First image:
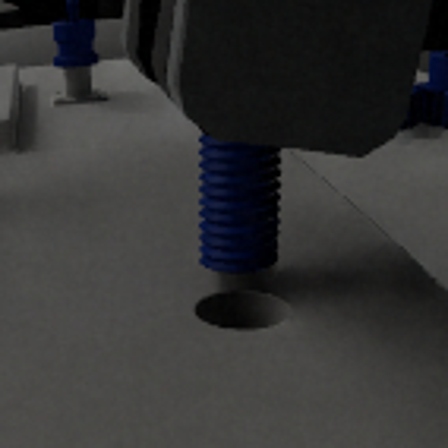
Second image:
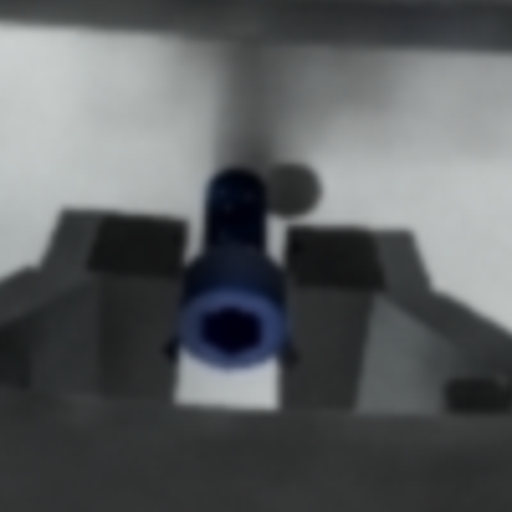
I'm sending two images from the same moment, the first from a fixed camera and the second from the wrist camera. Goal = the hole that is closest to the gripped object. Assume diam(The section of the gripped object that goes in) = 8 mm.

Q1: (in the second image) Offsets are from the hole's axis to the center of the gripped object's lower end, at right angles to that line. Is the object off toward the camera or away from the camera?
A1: toward the camera
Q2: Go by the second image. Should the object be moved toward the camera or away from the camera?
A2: away from the camera
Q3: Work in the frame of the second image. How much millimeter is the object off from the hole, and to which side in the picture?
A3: 7.1 mm to the left
